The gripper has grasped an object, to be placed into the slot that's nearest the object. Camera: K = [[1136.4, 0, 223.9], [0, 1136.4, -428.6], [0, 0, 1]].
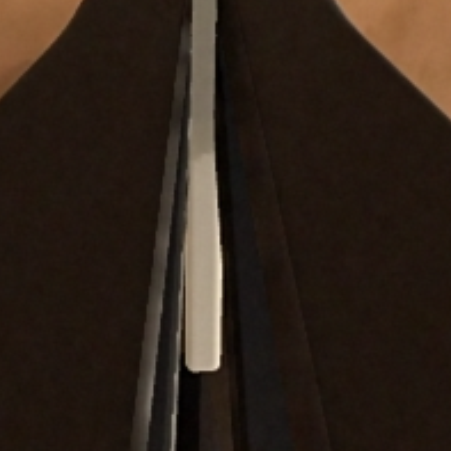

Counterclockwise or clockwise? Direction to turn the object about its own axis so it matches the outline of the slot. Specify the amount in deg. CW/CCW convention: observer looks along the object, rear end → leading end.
counterclockwise, 10 degrees

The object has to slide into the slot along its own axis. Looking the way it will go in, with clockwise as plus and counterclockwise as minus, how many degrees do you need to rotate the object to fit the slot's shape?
-10°

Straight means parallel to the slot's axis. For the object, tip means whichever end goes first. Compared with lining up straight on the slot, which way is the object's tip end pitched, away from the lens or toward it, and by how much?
Away from the lens, 3°

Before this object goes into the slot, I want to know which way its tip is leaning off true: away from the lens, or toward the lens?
Away from the lens
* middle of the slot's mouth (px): [185, 412]
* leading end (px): [201, 324]
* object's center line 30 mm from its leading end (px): [204, 67]
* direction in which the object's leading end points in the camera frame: [-0.01, 0.98, 0.22]
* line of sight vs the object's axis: 44 degrees
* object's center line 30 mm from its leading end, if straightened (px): [207, 58]
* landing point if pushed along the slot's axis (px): [200, 387]
